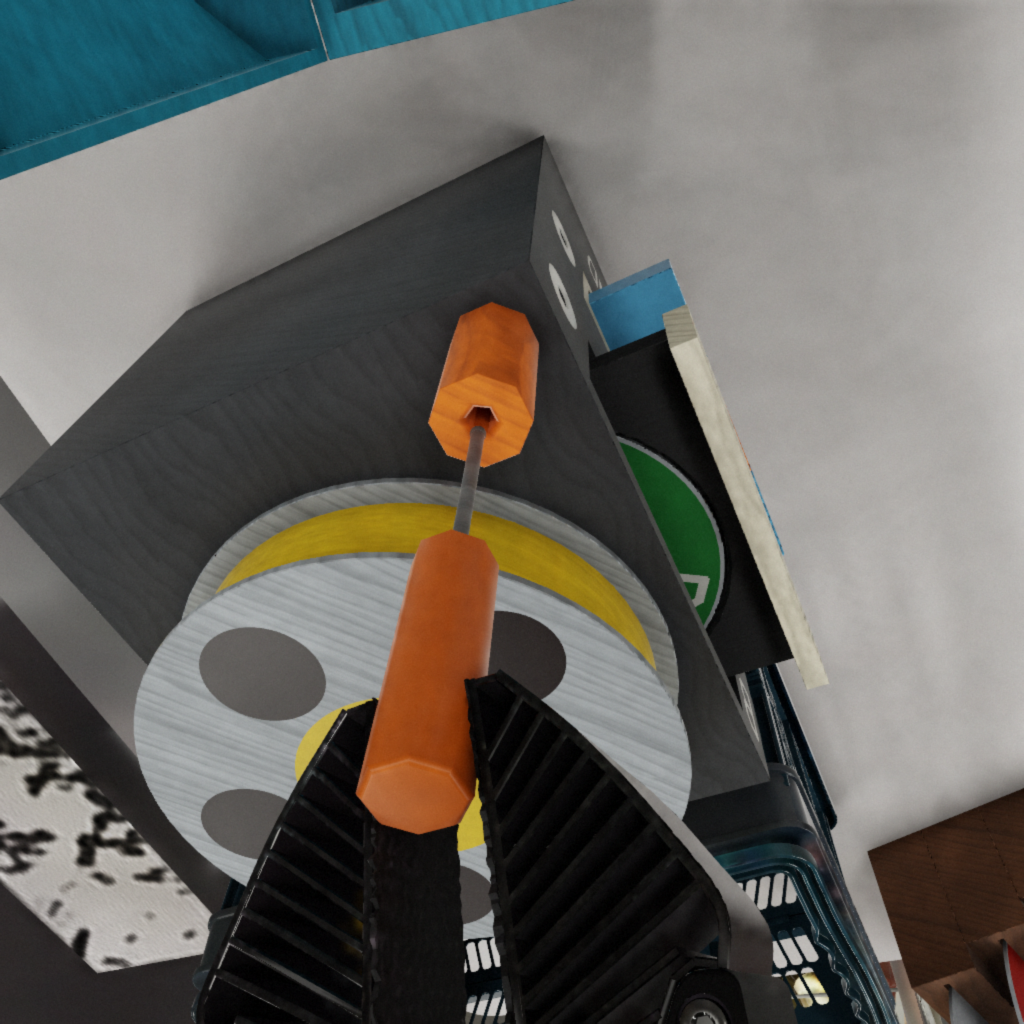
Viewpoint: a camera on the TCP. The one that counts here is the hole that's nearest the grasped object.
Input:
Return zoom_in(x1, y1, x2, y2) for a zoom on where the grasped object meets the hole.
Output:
zoom_in(400, 370, 550, 520)
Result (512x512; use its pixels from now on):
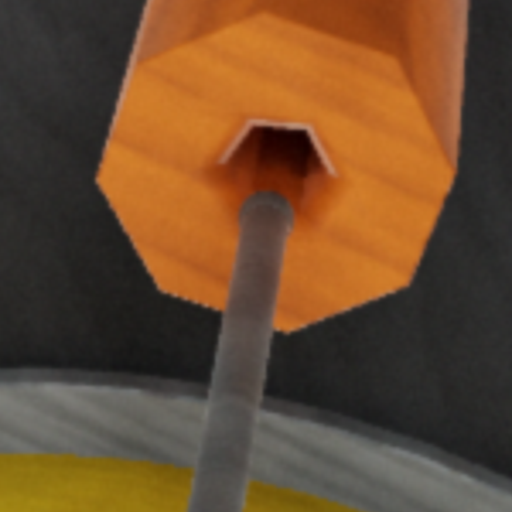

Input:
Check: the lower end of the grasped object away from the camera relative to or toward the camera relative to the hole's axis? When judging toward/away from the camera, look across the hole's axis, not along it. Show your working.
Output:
Leading end at [268, 205], hole at [274, 177]
Gap along the axis ≈ 6.6 mm
Pushed straight in, it lands at [277, 157]
Its miss has a component of 20.5 px toward the camera
Scale that way ≈ 13.57 px/mm
Offset = 20.5 / 13.57 = 1.5 mm
=> Toward

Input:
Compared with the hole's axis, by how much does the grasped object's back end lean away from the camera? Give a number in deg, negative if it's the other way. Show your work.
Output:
If it were straight, the grasped object would be seen about 28° from end-on
It's seen about 29° from end-on
Its back end leans 29 - 28 = 1° away from the camera, so its leading end points toward the camera
=> 1

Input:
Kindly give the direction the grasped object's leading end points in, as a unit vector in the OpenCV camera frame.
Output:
[0.05, -0.55, 0.83]

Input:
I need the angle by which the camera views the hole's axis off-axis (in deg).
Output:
28 degrees

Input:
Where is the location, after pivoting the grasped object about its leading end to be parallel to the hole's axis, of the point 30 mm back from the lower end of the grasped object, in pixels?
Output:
[222, 460]

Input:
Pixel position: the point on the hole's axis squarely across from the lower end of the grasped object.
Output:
[266, 226]
